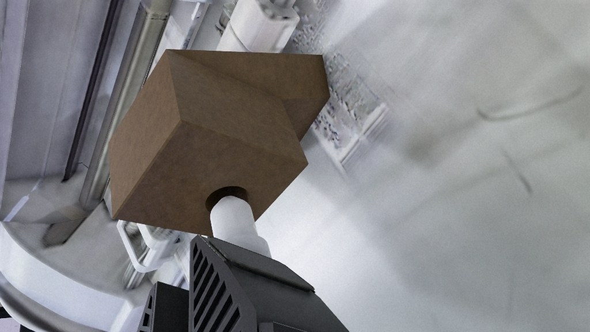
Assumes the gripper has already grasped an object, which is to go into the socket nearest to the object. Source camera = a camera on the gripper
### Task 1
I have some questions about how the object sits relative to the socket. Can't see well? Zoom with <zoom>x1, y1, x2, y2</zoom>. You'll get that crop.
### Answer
<zoom>140, 130, 280, 270</zoom>
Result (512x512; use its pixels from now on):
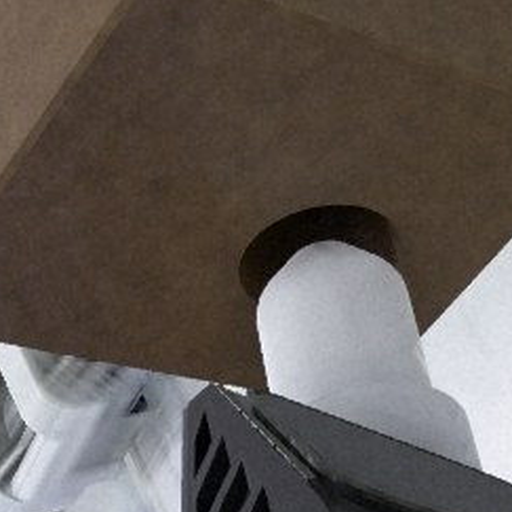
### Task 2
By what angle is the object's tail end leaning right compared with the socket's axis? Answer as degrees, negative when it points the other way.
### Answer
-1.5
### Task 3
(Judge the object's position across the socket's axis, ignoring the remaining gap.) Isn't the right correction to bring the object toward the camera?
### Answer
No
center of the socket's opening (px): [320, 260]
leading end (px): [322, 261]
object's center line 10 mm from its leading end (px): [341, 344]
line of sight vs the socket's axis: 51.5 deg
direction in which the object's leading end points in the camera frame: [-0.26, -0.70, 0.66]
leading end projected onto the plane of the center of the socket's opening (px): [311, 218]
